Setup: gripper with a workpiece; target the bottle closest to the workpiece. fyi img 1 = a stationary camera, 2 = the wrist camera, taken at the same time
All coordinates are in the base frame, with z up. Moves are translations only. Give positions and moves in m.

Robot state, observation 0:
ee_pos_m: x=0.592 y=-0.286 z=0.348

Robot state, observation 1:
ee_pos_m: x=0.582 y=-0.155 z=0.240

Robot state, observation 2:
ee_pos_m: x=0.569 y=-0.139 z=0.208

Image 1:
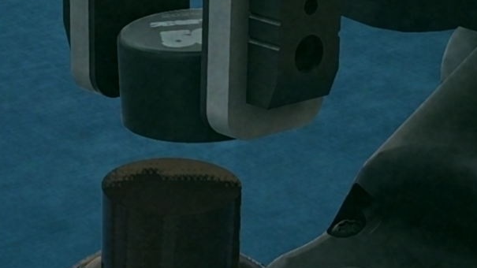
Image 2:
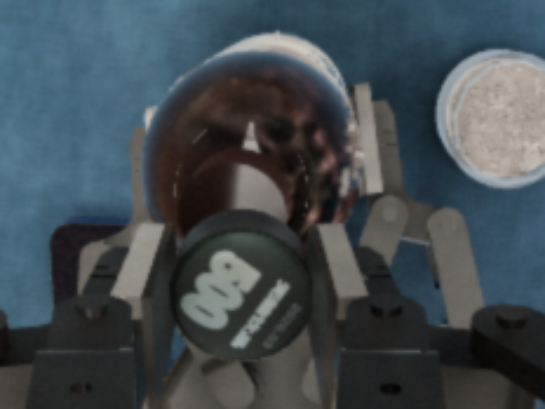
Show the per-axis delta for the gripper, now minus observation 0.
x=-0.023 y=0.147 z=-0.140
